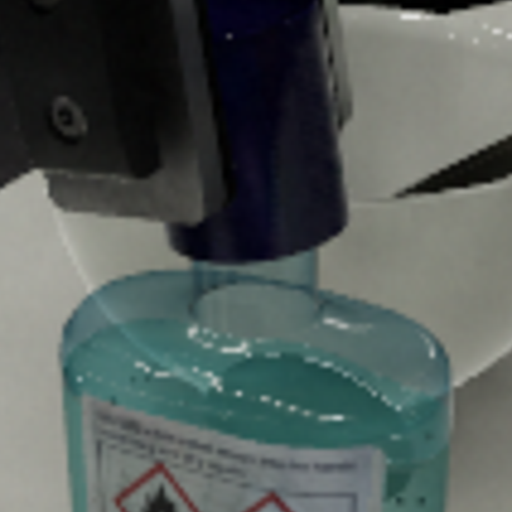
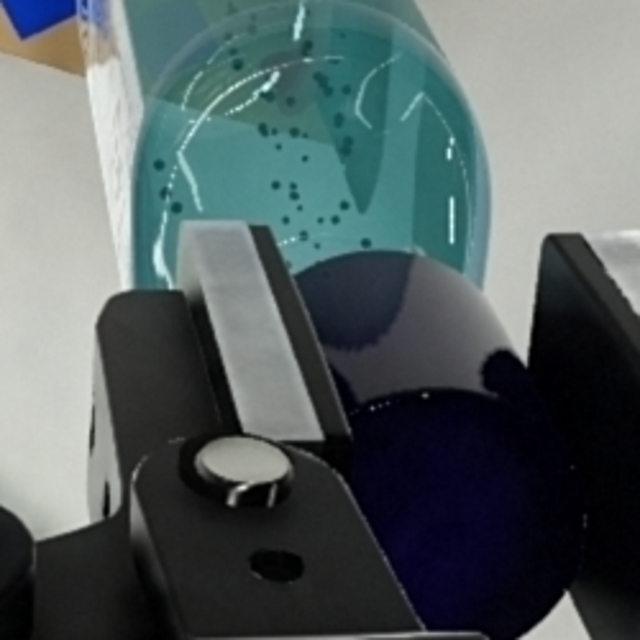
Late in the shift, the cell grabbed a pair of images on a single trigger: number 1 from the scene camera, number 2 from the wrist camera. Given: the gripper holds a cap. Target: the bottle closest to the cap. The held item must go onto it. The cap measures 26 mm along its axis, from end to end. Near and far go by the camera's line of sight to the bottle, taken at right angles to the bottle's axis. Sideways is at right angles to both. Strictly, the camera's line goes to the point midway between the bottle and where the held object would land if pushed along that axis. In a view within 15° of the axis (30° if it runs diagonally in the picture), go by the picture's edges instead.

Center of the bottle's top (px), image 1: (257, 308)
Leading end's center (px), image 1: (258, 226)
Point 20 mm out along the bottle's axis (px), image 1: (250, 147)
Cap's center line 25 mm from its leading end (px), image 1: (220, 19)
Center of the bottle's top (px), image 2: (326, 321)
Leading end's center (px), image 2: (369, 375)
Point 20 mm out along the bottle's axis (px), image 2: (367, 454)
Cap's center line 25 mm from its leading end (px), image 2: (422, 528)
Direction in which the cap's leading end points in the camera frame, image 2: [0.04, -0.42, 0.91]
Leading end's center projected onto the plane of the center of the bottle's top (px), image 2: (349, 315)
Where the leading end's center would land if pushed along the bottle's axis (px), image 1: (261, 300)
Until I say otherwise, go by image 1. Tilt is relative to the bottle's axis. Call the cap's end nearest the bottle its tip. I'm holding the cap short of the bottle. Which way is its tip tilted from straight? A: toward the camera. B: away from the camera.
A
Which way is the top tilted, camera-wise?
Away from the camera.
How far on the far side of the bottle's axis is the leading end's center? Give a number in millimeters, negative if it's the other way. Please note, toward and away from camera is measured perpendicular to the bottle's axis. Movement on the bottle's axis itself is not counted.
2.0
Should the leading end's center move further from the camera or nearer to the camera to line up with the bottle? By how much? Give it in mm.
Nearer, 2.0 mm
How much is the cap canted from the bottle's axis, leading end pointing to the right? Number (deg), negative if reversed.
7
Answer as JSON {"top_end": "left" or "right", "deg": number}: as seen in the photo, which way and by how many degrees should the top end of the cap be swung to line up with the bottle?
{"top_end": "right", "deg": 7}
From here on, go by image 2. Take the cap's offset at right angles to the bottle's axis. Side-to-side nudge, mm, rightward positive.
-2.0 mm
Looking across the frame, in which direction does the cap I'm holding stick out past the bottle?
To the right.
